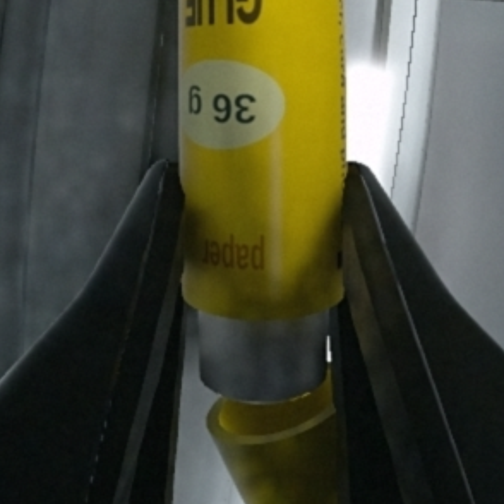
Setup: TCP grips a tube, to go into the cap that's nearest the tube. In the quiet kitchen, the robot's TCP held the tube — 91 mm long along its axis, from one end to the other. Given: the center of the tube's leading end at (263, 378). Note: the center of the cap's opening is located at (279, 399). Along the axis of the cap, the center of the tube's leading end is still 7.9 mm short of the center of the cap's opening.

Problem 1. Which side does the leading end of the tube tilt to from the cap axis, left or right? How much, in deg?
left, 19°
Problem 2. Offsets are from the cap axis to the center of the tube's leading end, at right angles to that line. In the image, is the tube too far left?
Yes
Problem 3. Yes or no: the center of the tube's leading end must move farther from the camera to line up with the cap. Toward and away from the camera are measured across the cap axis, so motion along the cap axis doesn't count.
yes
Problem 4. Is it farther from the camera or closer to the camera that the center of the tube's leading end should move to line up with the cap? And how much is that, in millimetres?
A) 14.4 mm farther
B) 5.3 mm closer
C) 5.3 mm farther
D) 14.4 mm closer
C
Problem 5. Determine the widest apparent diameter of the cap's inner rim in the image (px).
128 px
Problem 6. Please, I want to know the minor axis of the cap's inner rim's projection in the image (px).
58 px
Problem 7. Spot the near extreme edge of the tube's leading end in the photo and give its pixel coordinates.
(274, 407)
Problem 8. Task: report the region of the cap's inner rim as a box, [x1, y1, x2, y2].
[218, 367, 341, 435]
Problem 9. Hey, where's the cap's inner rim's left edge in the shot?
(218, 420)
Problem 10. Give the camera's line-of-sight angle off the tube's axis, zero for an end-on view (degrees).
63°
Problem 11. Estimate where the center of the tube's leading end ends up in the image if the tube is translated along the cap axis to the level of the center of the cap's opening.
(279, 415)
